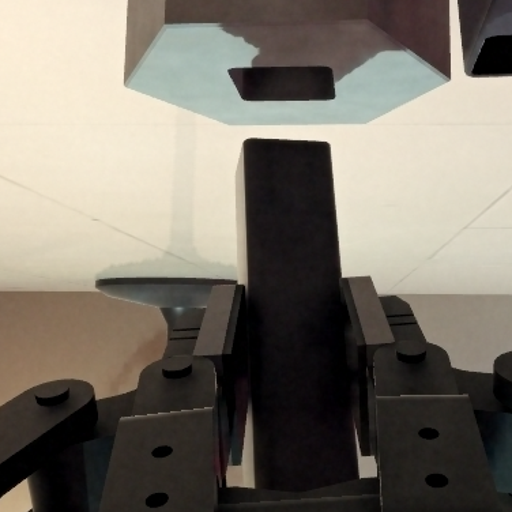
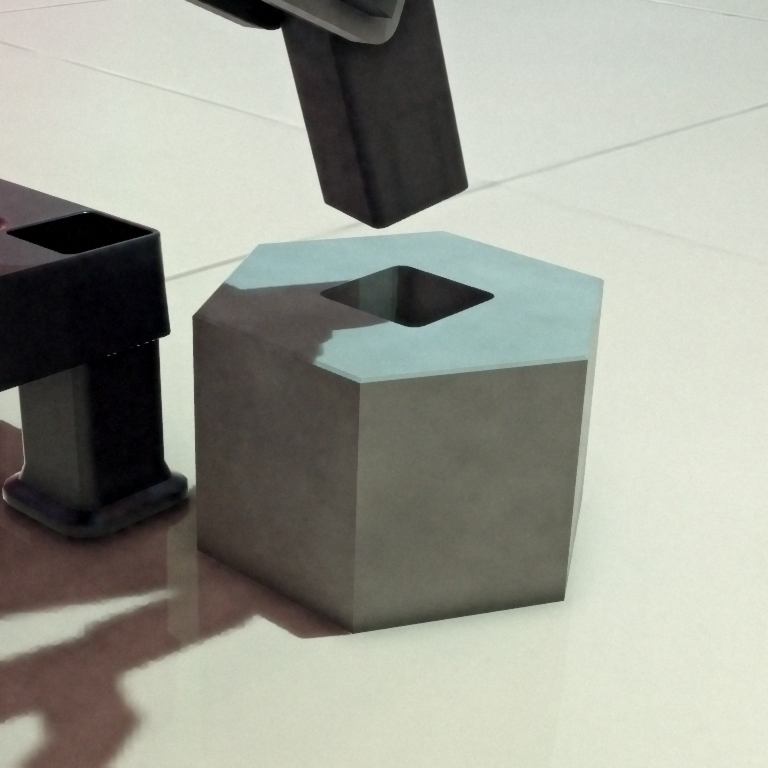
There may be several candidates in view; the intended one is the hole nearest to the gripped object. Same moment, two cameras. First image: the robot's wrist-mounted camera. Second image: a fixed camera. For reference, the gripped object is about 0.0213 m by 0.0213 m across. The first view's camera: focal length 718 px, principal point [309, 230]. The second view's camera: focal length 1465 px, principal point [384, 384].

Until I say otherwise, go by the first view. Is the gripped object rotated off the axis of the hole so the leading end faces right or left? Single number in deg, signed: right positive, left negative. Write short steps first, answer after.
Leading end at [281, 160]
50 mm back along its center line: [292, 359]
If it were straight, that would be at [278, 364]
The difference has a component of 13.8 px right
At about 4.34 px/mm, that's 13.8 / 4.34 = 3.2 mm
Its rear end leans asin(3.2 / 50) = 4° that way, so its leading end points left
Answer: -4
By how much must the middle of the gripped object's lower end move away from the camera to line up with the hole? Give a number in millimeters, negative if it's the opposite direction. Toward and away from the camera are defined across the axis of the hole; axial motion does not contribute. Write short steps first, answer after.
The first view: leading end at [281, 160], hole at [284, 84]
The second view: leading end at [395, 195], hole at [407, 294]
Let g be the gap along the axis, d the offset away from the first view's camera, and s the offset to the right in the first view
s ≈ -0.5 mm
In the first view it looks 18.4 mm out along the axis: 0.94 g + 0.33 d = 18.4
In the second view it looks -3.0 mm across the axis (right is positive): 0.73 d - 0.69 s = -3.0
Solving: g = 21.2 mm, d = -4.6 mm
Answer: 4.6
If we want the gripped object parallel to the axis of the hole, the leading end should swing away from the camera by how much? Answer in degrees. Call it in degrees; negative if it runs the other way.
-15
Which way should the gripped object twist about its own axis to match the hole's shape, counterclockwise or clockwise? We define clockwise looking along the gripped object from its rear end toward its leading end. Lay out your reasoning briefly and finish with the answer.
Across its leading end, its midline runs from [238, 158] to [322, 162]
Matched to the hole, that would run from [238, 164] to [323, 156]
So it's rolled about 16° clockwise
Answer: Counterclockwise
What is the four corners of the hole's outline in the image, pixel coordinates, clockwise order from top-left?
[225, 67], [332, 65], [336, 100], [243, 101]
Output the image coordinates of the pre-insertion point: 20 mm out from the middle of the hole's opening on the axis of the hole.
[283, 160]
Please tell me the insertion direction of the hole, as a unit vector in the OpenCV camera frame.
[0.01, -0.99, 0.14]
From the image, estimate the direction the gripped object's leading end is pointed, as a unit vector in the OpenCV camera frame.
[-0.06, -0.92, 0.39]
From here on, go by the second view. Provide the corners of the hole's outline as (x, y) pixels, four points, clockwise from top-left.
[314, 293], [401, 263], [500, 295], [414, 329]
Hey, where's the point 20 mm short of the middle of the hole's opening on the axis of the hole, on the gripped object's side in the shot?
[411, 196]
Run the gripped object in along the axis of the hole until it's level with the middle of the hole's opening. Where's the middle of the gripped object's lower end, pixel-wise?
[391, 300]
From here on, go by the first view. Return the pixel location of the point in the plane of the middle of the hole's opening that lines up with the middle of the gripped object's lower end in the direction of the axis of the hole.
[282, 78]
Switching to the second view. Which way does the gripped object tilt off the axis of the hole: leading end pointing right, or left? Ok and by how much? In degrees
Right, 13°
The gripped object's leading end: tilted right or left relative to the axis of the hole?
Right
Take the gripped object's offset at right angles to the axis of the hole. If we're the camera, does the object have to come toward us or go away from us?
away from us
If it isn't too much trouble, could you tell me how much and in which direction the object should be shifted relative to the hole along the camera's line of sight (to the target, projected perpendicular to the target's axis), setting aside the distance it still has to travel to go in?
3.5 mm away from the camera
